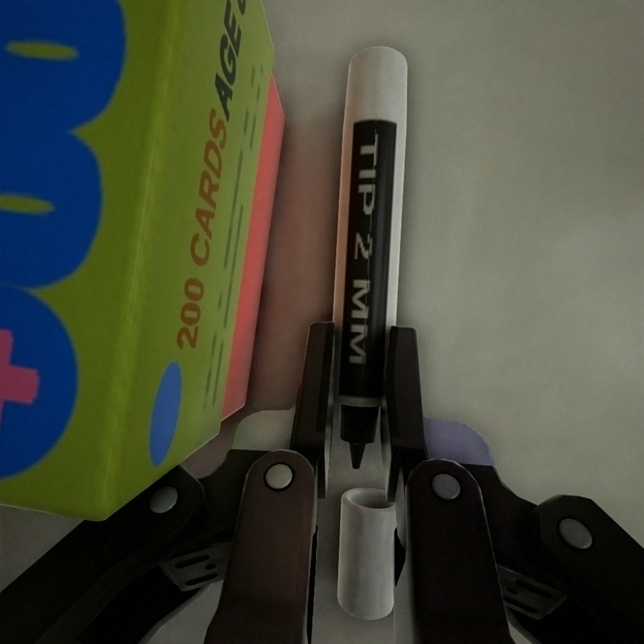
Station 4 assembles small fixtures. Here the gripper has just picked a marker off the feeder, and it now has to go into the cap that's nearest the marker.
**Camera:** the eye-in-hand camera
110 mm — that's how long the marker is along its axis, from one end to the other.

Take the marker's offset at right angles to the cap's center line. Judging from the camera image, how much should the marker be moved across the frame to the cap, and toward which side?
4.8 mm toward the right
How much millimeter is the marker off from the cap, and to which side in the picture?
4.8 mm to the left
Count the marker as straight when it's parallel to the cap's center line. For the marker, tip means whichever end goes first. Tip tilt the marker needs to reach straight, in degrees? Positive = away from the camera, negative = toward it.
-2°
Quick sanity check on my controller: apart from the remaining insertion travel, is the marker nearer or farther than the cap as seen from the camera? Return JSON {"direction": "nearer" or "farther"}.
{"direction": "nearer"}
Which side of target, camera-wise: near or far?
Near.
